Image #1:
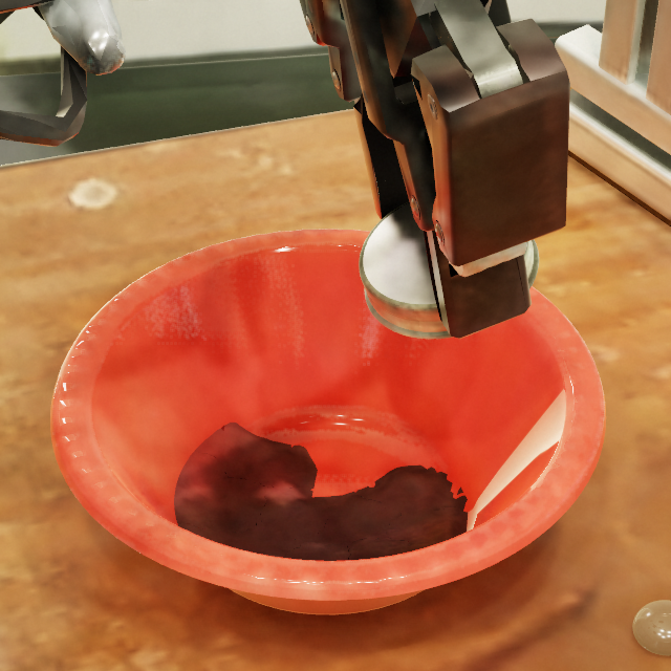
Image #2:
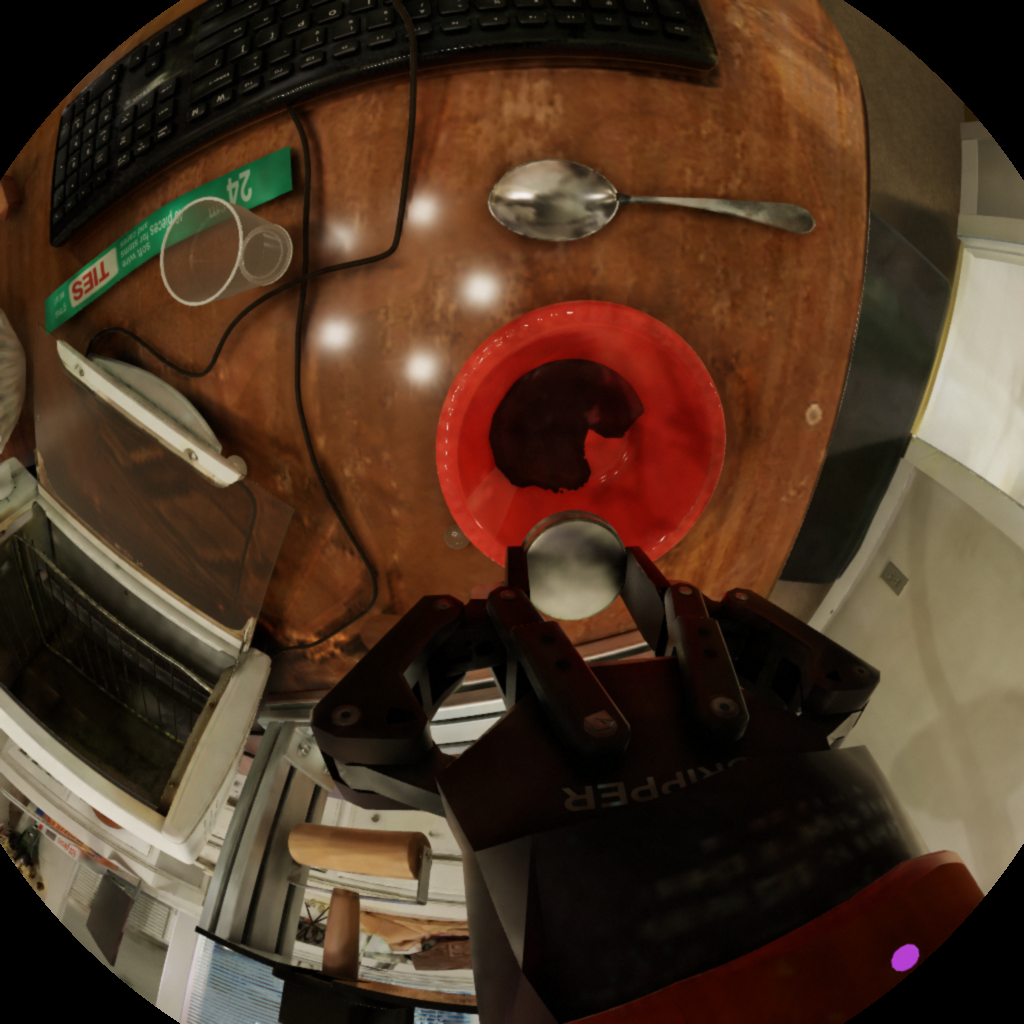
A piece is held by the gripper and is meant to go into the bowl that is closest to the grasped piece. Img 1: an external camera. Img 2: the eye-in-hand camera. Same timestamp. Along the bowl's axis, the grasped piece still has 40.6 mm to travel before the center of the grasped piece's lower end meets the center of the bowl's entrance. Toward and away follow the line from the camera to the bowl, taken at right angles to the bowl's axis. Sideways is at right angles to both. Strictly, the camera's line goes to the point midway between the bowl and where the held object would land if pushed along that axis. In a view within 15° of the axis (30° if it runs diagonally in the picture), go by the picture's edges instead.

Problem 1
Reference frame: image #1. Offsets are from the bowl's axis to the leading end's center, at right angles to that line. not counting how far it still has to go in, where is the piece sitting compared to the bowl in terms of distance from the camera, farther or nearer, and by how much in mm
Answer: nearer, 1.3 mm
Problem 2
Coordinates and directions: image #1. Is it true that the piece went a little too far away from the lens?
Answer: No
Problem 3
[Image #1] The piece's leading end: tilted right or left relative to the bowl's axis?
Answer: Right
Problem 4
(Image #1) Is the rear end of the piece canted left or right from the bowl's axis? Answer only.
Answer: Left
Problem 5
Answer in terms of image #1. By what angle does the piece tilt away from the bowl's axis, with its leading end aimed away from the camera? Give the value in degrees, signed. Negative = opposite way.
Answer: +5.9
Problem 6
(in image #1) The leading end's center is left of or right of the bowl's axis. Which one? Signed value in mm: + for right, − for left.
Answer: +31.2
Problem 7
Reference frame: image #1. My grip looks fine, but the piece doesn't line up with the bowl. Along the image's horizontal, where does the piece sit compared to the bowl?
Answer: To the right of it.
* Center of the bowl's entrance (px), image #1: (326, 387)
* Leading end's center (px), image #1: (451, 275)
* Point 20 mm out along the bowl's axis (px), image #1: (327, 329)
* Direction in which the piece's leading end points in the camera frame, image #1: [0.27, 0.68, 0.68]
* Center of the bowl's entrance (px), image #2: (591, 462)
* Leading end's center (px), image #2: (571, 563)
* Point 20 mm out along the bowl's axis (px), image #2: (600, 480)
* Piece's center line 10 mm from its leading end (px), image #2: (575, 571)
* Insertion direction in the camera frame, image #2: [-0.01, -0.49, 0.87]
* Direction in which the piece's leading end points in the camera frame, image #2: [-0.03, -0.21, 0.98]
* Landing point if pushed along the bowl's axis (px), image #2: (560, 514)
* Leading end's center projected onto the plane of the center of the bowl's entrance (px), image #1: (444, 395)
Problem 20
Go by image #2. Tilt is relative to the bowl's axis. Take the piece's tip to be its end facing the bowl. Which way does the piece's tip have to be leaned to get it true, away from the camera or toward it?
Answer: Toward
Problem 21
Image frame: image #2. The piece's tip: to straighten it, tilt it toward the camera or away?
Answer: Toward, by 16.0°.
